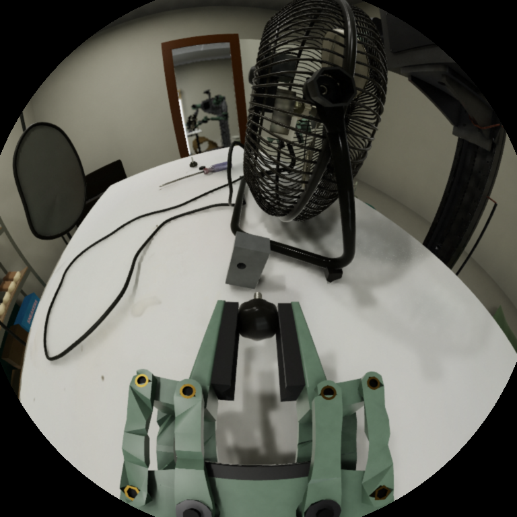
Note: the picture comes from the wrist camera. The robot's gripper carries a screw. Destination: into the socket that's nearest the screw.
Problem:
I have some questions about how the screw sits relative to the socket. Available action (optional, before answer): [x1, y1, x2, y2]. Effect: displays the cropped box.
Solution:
[210, 240, 320, 350]
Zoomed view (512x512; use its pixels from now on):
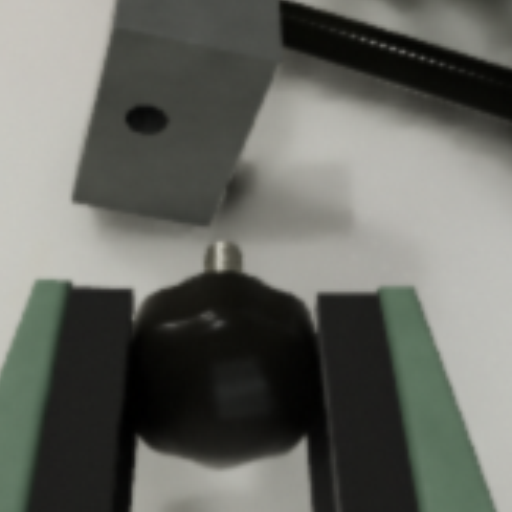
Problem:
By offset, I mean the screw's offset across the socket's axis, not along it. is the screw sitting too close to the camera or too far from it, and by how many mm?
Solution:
too close to the camera, 3.4 mm
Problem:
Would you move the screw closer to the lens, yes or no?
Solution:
No
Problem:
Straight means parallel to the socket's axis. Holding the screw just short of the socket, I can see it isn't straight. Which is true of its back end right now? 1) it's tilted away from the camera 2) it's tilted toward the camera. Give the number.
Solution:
2
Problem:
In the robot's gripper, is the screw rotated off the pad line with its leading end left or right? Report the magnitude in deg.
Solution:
0°
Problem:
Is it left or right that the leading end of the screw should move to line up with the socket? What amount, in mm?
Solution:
13.8 mm left
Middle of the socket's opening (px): x=146, y=120
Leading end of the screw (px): x=223, y=256
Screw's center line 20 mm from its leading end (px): x=222, y=337
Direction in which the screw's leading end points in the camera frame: [0.00, -0.37, 0.93]
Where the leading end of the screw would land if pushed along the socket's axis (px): x=225, y=111
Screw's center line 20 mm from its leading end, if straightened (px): x=222, y=372
